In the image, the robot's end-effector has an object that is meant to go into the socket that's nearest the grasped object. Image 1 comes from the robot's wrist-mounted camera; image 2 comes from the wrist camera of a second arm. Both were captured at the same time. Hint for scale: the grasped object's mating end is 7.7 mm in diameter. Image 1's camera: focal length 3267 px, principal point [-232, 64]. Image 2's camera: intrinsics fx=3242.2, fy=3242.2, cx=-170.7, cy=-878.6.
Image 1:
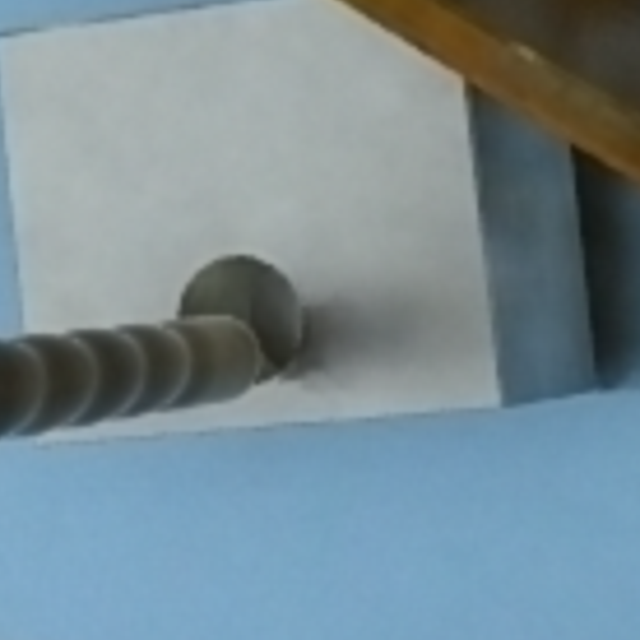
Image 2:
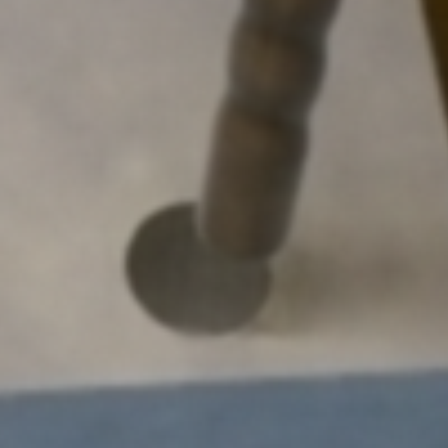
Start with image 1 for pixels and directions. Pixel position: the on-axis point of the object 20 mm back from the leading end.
[146, 368]

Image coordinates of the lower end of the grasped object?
[222, 358]

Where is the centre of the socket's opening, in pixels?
[239, 321]

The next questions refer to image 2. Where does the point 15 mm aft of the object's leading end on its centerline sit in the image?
[262, 125]

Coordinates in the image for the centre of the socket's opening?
[198, 268]

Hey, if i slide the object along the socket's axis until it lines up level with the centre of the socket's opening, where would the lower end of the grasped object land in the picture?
[230, 302]

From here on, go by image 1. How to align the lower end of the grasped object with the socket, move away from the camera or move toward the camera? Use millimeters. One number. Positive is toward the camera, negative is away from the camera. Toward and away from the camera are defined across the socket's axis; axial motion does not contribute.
-2.3

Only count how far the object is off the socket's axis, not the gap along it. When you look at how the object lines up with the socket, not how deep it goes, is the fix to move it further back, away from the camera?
Yes

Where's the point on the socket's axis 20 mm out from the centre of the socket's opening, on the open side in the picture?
[163, 326]

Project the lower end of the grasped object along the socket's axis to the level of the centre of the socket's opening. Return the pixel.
[266, 353]

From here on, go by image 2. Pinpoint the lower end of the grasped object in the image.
[242, 225]

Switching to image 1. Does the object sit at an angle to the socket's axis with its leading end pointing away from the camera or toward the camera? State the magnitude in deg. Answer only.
1.0° away

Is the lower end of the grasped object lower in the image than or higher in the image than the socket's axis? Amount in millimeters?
3.2 mm lower

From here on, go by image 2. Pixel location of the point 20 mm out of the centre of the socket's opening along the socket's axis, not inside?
[216, 138]
